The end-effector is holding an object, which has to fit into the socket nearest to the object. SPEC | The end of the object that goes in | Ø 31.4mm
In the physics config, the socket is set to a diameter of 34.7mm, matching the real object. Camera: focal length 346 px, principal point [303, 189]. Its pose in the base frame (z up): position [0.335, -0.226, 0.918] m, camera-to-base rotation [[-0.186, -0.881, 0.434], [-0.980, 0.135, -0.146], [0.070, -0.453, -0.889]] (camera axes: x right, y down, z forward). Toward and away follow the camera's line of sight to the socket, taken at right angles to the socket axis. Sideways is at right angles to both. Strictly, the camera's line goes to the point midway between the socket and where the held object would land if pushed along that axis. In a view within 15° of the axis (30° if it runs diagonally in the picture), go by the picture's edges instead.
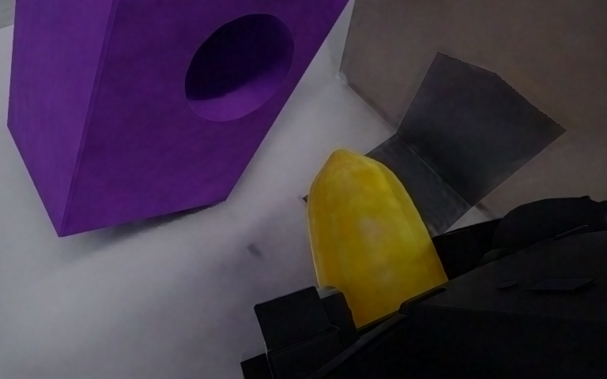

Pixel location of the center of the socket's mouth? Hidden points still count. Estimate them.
[243, 73]
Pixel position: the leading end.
[337, 149]
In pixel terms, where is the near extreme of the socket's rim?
[208, 37]
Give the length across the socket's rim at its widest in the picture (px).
126 px
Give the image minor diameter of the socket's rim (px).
86 px
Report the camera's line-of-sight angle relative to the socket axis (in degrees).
50.7°
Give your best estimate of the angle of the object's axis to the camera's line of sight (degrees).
77.5°
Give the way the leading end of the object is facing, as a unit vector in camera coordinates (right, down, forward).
[-0.29, -0.95, 0.14]
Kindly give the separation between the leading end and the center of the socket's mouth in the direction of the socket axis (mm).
31.3 mm
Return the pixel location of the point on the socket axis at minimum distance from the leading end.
[311, 152]
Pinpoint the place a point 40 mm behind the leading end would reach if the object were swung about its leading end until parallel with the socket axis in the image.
[442, 267]
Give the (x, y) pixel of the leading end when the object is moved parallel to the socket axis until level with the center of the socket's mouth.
[273, 78]
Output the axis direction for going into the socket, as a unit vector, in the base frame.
[0.90, 0.43, 0.00]
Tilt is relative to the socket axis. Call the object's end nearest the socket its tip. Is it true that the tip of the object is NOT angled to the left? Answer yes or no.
yes
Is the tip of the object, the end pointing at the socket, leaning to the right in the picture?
Yes
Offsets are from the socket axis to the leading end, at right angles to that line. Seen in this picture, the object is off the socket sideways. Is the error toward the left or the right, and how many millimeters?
Toward the right, 5.6 mm
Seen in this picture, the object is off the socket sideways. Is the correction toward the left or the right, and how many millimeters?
Toward the left, 5.6 mm
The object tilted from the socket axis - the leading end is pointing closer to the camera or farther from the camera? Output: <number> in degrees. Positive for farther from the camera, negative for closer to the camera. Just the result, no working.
-7.7
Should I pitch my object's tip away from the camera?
Yes.
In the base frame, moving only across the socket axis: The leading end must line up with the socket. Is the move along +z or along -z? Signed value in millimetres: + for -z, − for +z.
-7.2
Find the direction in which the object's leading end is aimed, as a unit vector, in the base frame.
[0.95, 0.13, 0.29]
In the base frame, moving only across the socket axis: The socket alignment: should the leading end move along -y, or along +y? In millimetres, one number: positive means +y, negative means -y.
9.0
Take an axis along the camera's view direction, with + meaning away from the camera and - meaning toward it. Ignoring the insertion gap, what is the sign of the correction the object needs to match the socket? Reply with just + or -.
-
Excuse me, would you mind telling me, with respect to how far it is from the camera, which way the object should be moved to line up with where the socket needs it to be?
Nearer the camera
